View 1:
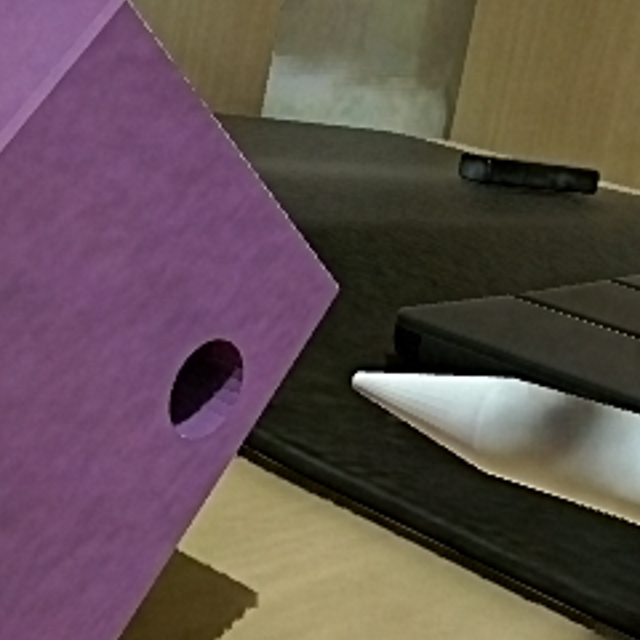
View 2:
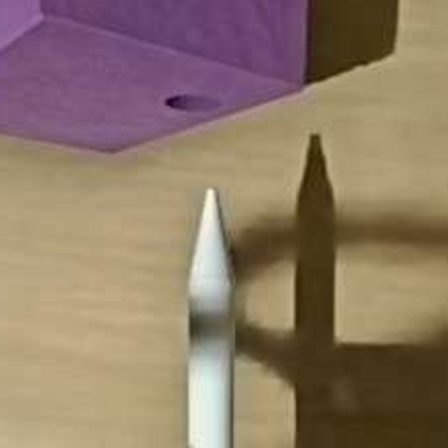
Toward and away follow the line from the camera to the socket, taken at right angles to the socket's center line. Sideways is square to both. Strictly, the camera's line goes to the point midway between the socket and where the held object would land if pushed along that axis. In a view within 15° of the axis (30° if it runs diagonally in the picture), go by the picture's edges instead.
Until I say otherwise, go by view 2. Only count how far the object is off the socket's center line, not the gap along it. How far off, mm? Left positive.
-3.6 mm
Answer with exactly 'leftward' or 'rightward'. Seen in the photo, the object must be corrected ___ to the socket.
leftward
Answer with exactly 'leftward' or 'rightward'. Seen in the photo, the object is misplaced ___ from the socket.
rightward
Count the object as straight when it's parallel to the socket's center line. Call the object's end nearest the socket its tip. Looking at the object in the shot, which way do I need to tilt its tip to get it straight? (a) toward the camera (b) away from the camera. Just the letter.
a
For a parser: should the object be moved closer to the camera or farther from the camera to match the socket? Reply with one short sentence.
It should be moved farther from the camera.
